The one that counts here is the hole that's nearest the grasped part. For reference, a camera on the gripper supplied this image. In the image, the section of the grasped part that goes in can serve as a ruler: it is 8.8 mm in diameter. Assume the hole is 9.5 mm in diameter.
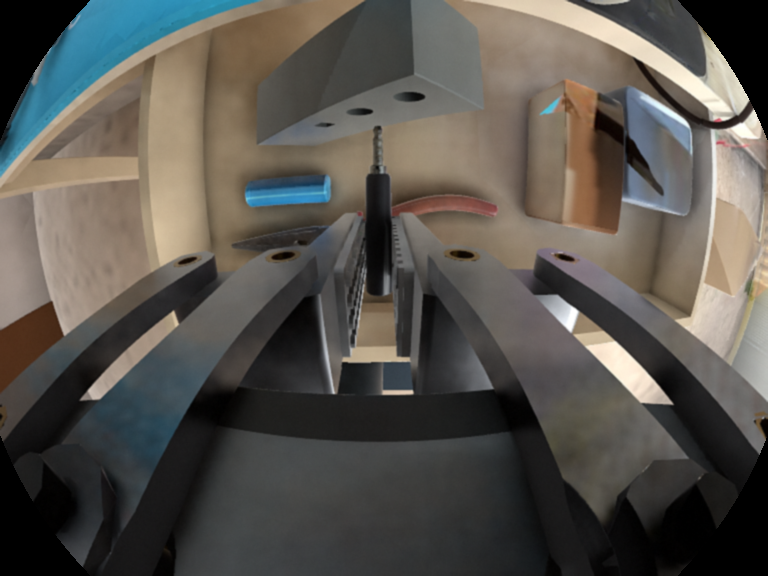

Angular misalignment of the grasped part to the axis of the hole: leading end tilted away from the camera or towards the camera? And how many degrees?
Towards, 4°

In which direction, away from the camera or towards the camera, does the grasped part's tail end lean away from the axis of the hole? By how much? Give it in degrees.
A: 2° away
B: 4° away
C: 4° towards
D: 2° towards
B

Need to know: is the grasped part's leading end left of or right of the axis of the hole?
Right

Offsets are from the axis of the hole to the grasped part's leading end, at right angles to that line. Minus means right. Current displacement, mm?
-6.1 mm
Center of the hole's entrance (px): (359,111)
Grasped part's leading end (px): (377,125)
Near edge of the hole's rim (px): (359,108)
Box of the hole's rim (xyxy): [346, 108, 373, 115]
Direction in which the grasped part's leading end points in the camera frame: [-0.01, -0.92, -0.40]

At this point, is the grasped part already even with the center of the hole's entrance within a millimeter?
No
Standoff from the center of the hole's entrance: 5.8 mm
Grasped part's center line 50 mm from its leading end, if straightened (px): (379,265)
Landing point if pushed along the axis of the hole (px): (377,110)
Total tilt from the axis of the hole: 4°
